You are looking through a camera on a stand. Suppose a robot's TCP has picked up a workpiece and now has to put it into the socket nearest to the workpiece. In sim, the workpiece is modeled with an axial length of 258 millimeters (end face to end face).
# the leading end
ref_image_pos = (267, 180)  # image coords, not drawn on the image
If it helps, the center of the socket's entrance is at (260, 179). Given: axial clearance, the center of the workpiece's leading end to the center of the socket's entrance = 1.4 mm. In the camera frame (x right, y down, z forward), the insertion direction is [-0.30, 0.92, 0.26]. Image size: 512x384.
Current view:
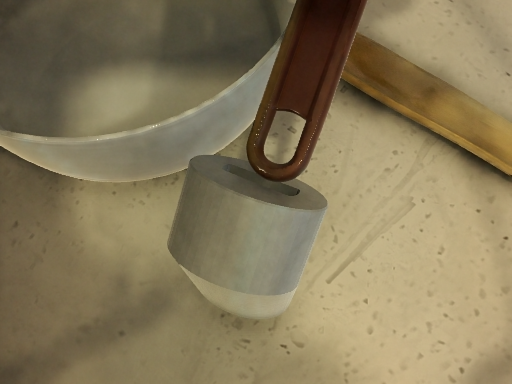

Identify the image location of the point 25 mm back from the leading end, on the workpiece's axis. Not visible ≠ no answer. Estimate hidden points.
(295, 104)
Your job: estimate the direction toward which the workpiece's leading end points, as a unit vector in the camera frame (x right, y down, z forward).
[-0.34, 0.94, 0.02]
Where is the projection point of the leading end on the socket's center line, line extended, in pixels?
(261, 175)
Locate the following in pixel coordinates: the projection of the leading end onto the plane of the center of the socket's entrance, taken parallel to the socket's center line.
(266, 184)
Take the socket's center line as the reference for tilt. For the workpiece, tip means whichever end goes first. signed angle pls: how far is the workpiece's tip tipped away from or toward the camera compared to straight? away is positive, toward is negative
-14°
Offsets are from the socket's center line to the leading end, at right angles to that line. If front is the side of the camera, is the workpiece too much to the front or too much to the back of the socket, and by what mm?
Too much to the front, 3 mm.
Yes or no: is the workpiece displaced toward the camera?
Yes
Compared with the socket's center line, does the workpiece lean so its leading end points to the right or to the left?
left
